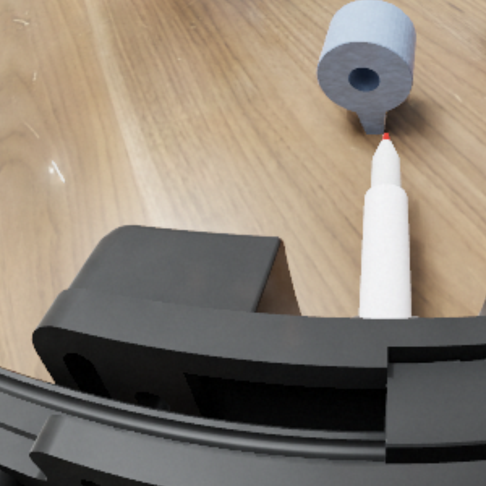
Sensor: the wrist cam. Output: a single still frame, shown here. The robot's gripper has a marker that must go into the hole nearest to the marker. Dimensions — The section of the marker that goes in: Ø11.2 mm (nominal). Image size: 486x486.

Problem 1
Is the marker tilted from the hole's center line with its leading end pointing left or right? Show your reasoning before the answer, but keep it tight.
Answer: Leading end at (386, 133)
50 mm back along its center line: (385, 221)
If it were straight, that would be at (372, 232)
The difference has a component of 11.1 px right
At about 2.78 px/mm, that's 11.1 / 2.78 = 4.0 mm
Its back end leans asin(4.0 / 50) = 5° that way, so its leading end points left
Answer: left
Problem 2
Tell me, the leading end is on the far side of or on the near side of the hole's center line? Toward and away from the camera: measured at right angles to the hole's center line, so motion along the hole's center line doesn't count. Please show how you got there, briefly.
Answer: Leading end at (386, 133), hole at (364, 79)
Gap along the axis ≈ 24.7 mm
Pushed straight in, it lands at (391, 94)
Its miss has a component of 10.3 px to the far side
Scale that way ≈ 1.61 px/mm
Offset = 10.3 / 1.61 = 6.4 mm
Answer: far side
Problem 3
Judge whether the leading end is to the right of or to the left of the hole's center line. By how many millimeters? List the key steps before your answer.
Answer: Leading end at (386, 133), hole at (364, 79)
Gap along the axis ≈ 24.7 mm
Pushed straight in, it lands at (391, 94)
Its miss has a component of 29.1 px right
Scale that way ≈ 2.19 px/mm
Offset = 29.1 / 2.19 = 13.3 mm
Answer: right, 13.3 mm
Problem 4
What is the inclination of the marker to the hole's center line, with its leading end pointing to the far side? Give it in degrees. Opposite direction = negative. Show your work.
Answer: If it were straight, the marker would be seen about 47° from end-on
It's seen about 39° from end-on
Its back end leans 47 - 39 = 8° to the near side, so its leading end points to the far side
Answer: 8
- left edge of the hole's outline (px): (348, 77)
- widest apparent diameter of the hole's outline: 32 px
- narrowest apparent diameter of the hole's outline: 24 px
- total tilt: 10 degrees
